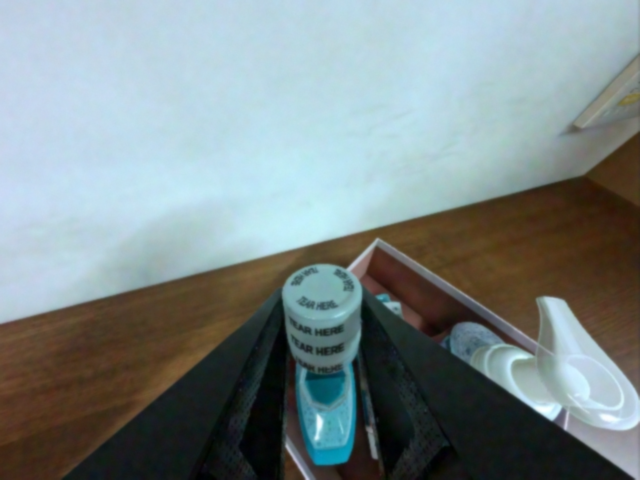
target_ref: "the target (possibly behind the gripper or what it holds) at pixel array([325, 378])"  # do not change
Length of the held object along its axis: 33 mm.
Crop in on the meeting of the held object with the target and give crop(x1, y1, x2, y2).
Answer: crop(180, 190, 410, 420)
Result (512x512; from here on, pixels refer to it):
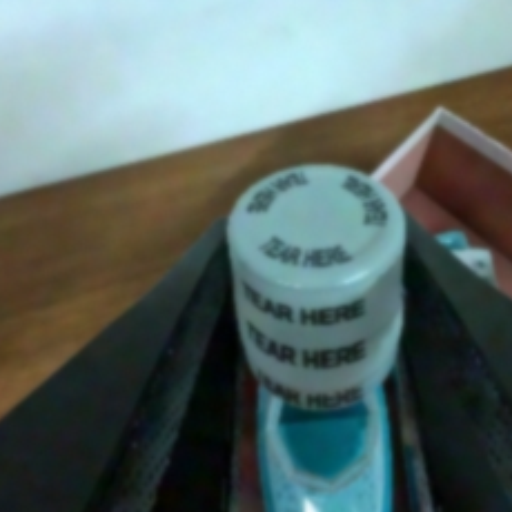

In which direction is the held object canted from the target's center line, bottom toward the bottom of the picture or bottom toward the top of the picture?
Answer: down

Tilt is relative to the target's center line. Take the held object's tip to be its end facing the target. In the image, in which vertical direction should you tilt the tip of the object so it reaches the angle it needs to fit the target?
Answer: Up

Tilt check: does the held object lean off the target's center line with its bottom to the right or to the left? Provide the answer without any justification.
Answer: right

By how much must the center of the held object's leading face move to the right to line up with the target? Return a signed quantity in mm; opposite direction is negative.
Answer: 0

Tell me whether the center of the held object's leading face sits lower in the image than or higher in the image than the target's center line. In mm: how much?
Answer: 15 mm higher

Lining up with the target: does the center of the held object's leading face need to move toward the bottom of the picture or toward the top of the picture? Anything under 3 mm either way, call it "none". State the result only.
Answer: down
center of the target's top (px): (323, 419)
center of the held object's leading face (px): (321, 332)
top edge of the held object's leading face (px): (321, 272)
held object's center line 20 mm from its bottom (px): (317, 263)
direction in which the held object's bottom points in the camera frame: [0.04, 0.88, 0.47]
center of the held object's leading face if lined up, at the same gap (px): (324, 418)
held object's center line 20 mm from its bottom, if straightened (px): (321, 312)
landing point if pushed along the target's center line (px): (320, 348)
